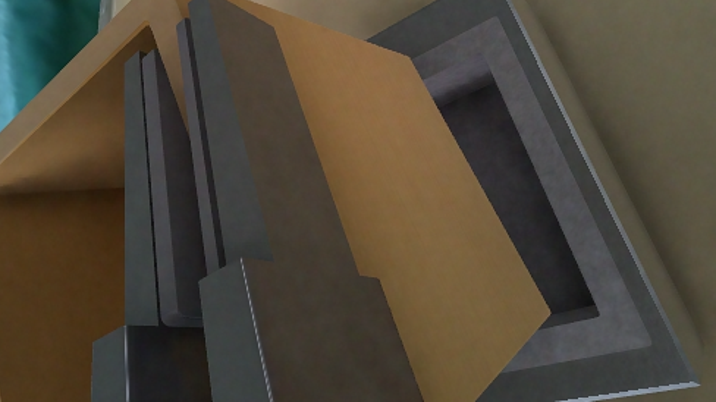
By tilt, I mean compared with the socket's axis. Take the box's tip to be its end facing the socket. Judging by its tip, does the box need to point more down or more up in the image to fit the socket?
down
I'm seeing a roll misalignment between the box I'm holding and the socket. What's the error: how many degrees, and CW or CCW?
6° CCW
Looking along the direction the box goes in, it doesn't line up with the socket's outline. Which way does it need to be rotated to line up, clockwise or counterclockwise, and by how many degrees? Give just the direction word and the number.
clockwise 6
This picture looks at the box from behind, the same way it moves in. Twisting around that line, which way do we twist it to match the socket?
Clockwise.
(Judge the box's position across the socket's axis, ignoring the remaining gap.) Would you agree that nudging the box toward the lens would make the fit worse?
No
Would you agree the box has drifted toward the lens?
No
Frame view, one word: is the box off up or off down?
down
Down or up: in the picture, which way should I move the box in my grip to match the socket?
up
